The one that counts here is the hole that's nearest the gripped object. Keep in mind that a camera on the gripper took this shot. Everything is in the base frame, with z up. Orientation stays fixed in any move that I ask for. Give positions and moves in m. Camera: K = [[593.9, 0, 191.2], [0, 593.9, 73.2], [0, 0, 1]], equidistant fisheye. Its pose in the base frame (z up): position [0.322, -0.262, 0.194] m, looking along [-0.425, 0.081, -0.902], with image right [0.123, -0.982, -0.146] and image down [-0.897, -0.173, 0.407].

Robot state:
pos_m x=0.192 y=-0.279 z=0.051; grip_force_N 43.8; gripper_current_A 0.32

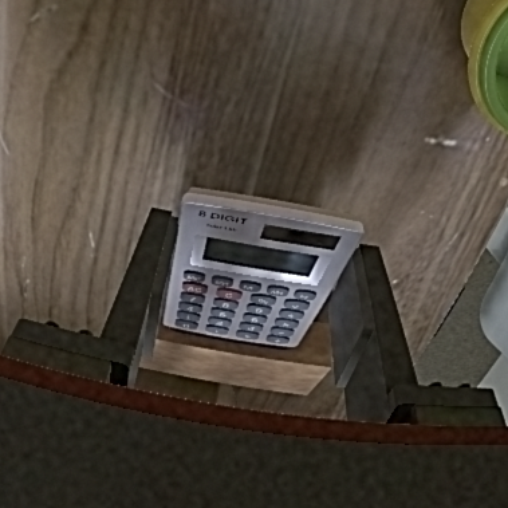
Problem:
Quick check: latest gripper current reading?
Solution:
0.32 A

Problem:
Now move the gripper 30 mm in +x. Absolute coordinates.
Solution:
x=0.222 y=-0.279 z=0.051

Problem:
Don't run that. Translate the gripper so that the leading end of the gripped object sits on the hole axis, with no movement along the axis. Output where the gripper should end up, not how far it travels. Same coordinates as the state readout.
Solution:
x=0.193 y=-0.280 z=0.047
